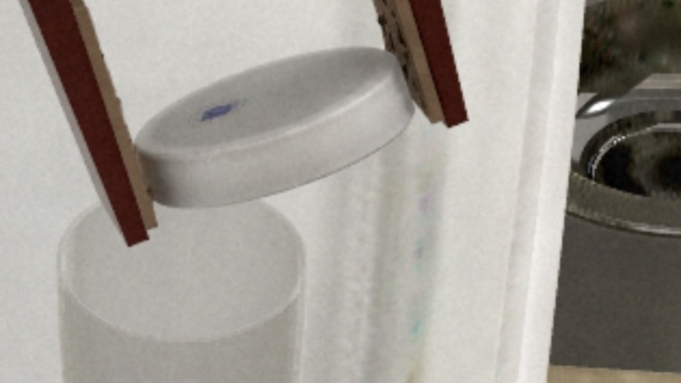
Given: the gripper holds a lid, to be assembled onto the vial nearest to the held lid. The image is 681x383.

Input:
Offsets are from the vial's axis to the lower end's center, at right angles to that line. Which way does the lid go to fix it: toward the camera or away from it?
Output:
Toward the camera, 5.3 mm.
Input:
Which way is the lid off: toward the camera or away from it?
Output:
Away from the camera, 5.3 mm.
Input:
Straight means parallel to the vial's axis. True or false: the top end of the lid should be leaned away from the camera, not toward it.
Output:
False
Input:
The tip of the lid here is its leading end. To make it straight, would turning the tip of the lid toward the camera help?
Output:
No
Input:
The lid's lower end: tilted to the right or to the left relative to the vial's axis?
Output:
Right
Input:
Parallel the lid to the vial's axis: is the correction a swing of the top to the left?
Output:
No
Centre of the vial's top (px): [181, 258]
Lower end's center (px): [282, 152]
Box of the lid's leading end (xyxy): [148, 95, 415, 210]
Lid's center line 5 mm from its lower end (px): [272, 122]
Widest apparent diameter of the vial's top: 254 px
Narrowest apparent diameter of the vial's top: 161 px
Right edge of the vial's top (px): [309, 259]
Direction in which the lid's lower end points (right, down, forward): [0.30, 0.90, 0.30]
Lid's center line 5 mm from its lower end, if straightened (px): [282, 127]
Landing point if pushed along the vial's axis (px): [280, 238]
